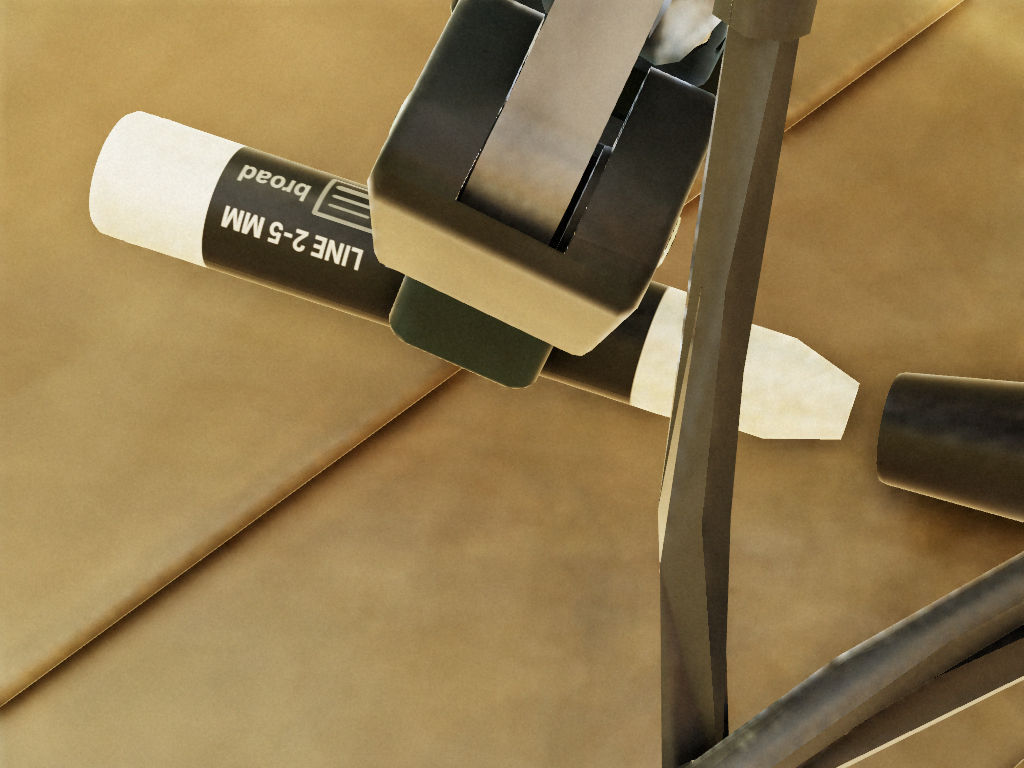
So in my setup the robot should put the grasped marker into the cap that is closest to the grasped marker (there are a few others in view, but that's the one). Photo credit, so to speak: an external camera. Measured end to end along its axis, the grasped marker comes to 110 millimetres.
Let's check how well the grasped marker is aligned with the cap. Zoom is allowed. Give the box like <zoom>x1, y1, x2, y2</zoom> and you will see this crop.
<zoom>524, 160, 1024, 660</zoom>
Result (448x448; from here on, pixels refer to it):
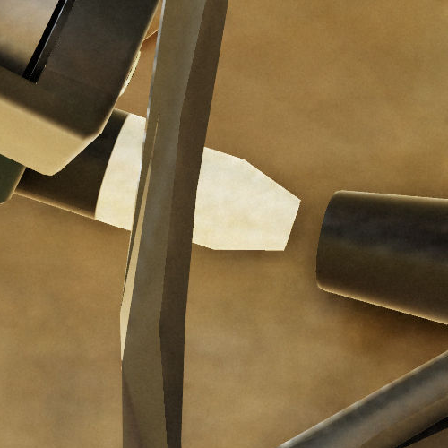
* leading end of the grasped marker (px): (292, 225)
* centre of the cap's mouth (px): (330, 239)
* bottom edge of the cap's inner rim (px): (322, 287)
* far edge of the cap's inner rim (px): (339, 241)
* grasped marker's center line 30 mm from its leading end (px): (105, 163)
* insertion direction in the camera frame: [0.92, 0.17, -0.36]
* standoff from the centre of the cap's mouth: 5.8 mm
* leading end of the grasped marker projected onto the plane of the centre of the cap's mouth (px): (329, 232)
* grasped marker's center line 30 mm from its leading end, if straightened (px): (106, 192)

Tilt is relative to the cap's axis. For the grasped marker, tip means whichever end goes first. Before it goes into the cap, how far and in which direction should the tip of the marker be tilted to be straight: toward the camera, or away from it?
11° toward the camera

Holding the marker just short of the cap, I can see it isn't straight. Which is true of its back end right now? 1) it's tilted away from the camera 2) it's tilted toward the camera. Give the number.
2
